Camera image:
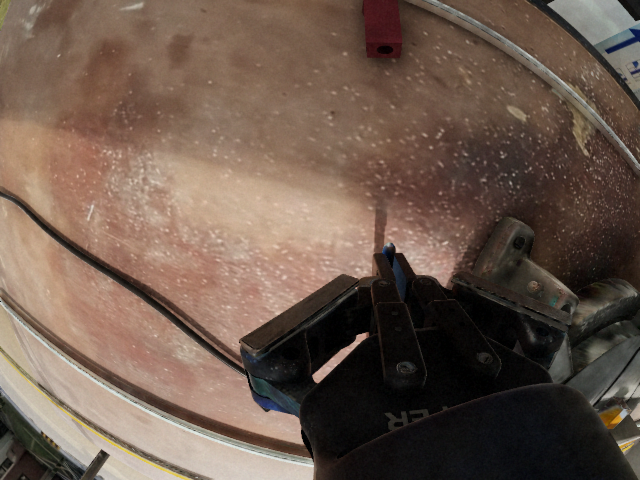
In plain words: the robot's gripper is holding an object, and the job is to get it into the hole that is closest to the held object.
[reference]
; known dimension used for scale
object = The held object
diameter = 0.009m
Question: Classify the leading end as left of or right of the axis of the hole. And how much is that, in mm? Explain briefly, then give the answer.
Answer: Leading end at [390, 244], hole at [385, 49]
Gap along the axis ≈ 124.9 mm
Pushed straight in, it lands at [388, 49]
Its miss has a component of 3.2 px right
Scale that way ≈ 1.55 px/mm
Offset = 3.2 / 1.55 = 2.1 mm
Answer: right, 2.1 mm
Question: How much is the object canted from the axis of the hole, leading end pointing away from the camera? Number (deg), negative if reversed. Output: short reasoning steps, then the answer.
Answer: If it were straight, the object would be seen about 96° from end-on
It's seen about 124° from end-on
Its back end leans 124 - 96 = 28° away from the camera, so its leading end points toward the camera
Answer: -28
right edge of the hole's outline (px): [393, 49]
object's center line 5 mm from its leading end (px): [389, 251]
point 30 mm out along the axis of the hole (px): [387, 89]
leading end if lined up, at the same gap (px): [386, 244]
